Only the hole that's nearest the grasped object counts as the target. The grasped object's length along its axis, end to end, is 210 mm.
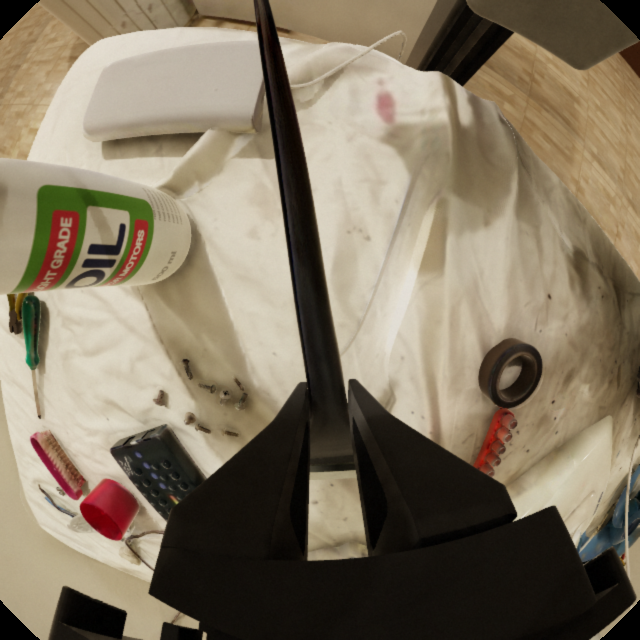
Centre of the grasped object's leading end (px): [340, 461]
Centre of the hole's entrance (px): [344, 461]
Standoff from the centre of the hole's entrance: 2 mm
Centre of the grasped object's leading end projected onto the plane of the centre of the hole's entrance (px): [339, 462]
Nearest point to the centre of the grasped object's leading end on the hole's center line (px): [344, 460]
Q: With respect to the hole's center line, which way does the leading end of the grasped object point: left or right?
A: Right
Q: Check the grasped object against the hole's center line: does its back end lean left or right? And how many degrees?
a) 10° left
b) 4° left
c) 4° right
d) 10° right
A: b
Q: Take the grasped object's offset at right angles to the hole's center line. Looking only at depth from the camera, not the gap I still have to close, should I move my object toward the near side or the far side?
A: Toward the far side.
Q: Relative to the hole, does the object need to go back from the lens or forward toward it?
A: Back from the lens, 1 mm.
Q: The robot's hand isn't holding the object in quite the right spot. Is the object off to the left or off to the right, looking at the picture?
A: It's off to the left.
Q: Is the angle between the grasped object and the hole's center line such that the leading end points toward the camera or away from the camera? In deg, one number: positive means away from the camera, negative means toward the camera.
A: 1
